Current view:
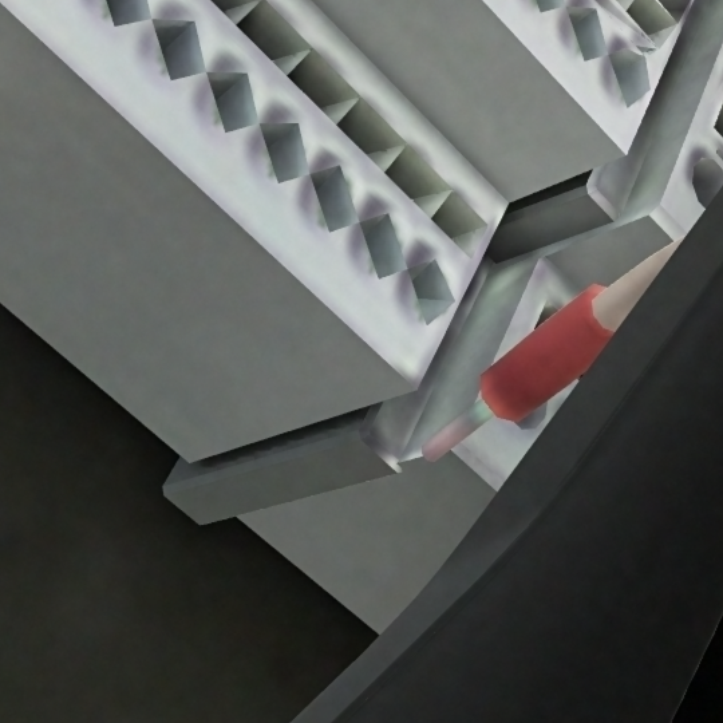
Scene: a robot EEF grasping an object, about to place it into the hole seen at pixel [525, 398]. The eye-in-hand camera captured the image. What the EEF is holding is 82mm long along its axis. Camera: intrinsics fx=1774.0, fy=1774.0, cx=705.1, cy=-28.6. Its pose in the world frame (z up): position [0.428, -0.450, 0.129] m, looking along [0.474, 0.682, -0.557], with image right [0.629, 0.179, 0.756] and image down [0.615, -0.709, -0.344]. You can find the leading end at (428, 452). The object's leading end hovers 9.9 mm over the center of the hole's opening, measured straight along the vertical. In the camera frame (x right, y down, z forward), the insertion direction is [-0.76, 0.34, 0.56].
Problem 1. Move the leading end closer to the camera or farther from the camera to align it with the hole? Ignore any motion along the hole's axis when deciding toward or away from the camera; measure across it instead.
Farther
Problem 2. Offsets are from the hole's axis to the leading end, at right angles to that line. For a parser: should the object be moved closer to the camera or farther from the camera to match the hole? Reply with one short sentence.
It should be moved farther from the camera.
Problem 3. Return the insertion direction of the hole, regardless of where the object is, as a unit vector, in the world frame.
[0.00, 0.00, -1.00]
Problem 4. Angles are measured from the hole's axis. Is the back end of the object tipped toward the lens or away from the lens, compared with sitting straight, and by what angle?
Toward the lens, 2.9°
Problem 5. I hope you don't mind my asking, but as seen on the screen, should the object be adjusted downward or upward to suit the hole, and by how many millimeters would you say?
Upward, 1.6 mm
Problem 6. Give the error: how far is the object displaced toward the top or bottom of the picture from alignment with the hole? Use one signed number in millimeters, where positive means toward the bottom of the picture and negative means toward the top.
+1.6 mm
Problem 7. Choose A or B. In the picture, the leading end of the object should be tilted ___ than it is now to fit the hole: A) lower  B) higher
B
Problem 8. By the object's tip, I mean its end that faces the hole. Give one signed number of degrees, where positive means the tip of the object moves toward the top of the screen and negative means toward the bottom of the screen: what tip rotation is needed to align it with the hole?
14.2
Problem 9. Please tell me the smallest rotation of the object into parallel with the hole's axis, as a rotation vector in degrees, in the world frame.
[9, 11, 0]
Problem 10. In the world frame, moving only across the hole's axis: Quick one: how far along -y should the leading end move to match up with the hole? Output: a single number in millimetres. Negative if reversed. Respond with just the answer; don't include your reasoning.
-14.1
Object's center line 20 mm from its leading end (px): (628, 301)
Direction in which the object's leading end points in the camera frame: [-0.64, 0.56, 0.53]
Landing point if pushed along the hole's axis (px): (326, 482)
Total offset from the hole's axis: 19.7 mm
